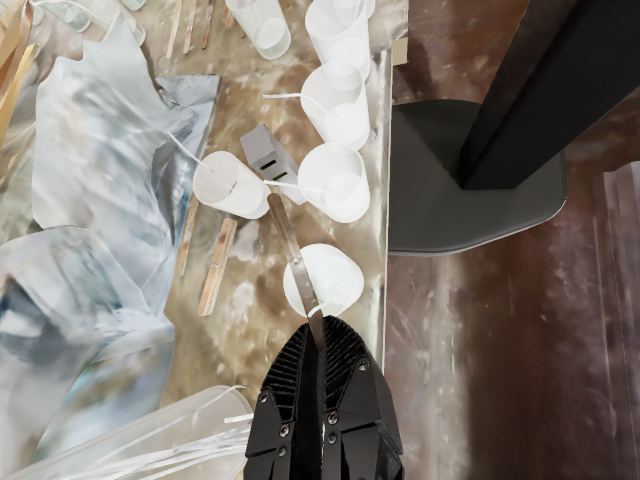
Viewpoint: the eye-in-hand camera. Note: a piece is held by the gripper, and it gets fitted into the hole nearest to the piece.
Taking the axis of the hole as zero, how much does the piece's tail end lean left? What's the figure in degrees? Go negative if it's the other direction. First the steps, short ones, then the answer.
Leading end at (271, 193)
50 mm back along its center line: (291, 250)
If it were straight, that would be at (292, 249)
The difference has a component of 1.2 px left
At about 1.36 px/mm, that's 1.2 / 1.36 = 0.9 mm
Its tail end leans asin(0.9 / 50) = 1° that way, so its leading end points right
Final answer: 1
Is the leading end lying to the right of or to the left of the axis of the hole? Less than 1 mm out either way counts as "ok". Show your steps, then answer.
Leading end at (271, 193), hole at (268, 165)
Gap along the axis ≈ 23.2 mm
Pushed straight in, it lands at (263, 170)
Its miss has a component of 6.6 px left
Scale that way ≈ 1.23 px/mm
Offset = 6.6 / 1.23 = 5.4 mm
Final answer: Left
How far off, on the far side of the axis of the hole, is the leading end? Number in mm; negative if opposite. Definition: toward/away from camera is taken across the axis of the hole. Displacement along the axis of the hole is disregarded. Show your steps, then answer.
Leading end at (271, 193), hole at (268, 165)
Gap along the axis ≈ 23.2 mm
Pushed straight in, it lands at (263, 170)
Its miss has a component of 3.1 px to the far side
Scale that way ≈ 0.76 px/mm
Offset = 3.1 / 0.76 = 4.1 mm
Final answer: 4.1
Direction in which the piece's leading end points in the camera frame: [-0.35, -0.89, 0.29]
